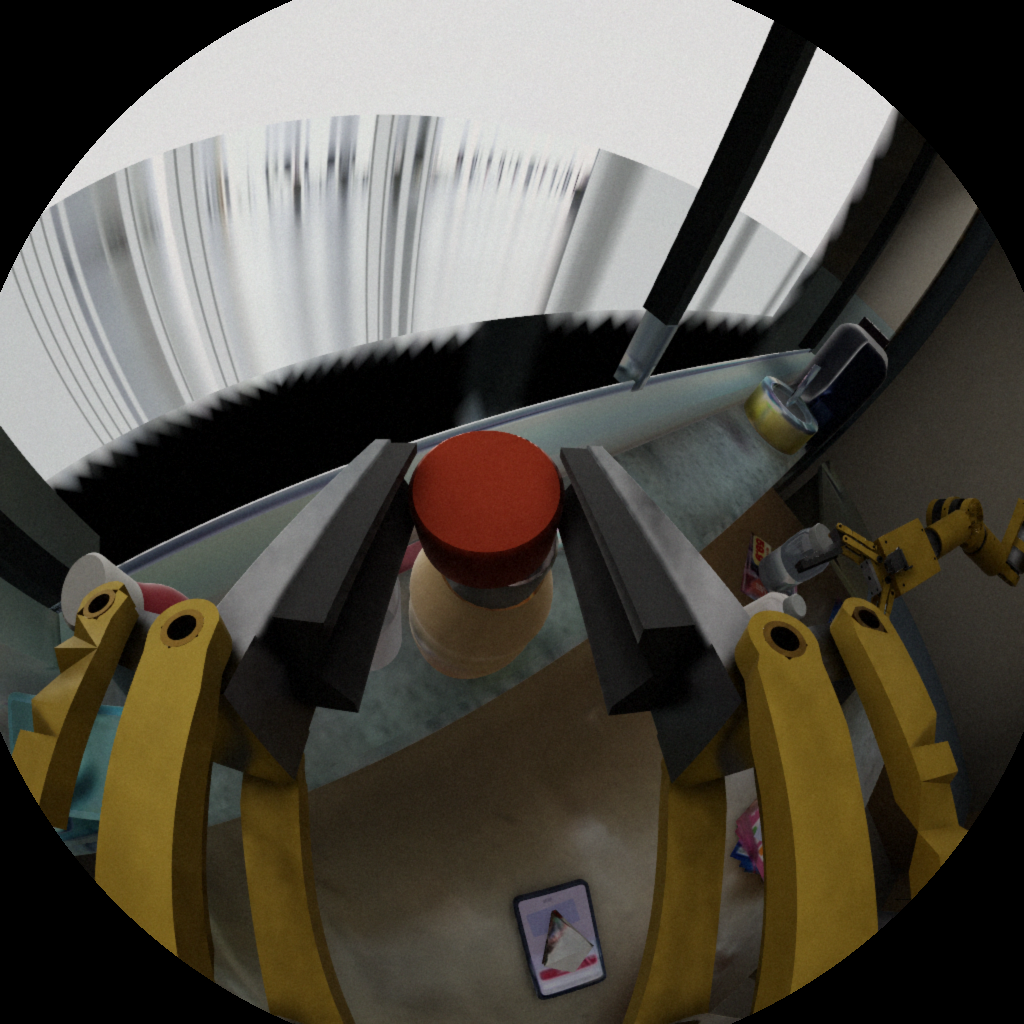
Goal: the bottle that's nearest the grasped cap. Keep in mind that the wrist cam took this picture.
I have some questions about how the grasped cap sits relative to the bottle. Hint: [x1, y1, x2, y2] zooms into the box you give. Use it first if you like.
[350, 390, 640, 680]
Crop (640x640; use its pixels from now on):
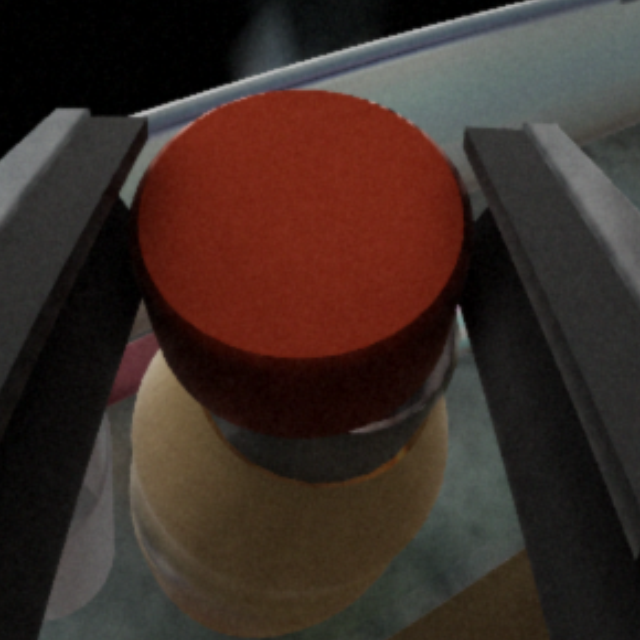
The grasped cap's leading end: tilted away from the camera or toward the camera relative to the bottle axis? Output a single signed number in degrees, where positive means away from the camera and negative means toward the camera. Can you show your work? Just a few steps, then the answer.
Leading end at (302, 296)
20 mm back along its center line: (300, 209)
If it were straight, that would be at (330, 208)
The difference has a component of 9.4 px toward the camera
At about 7.04 px/mm, that's 9.4 / 7.04 = 1.3 mm
Its back end leans asin(1.3 / 20) = 4° that way, so its leading end points away from the camera
=> 4
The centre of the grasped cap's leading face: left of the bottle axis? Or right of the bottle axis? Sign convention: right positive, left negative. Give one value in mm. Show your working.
Leading end at (302, 296), bottle at (337, 319)
Gap along the axis ≈ 5.0 mm
Pushed straight on, it lands at (296, 314)
Its miss has a component of 39.9 px left
Scale that way ≈ 7.24 px/mm
Offset = 39.9 / 7.24 = 5.5 mm
=> -5.5
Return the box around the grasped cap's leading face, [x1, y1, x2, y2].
[153, 177, 451, 437]
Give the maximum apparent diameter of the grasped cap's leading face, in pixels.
298 px
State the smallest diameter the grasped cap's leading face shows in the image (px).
260 px
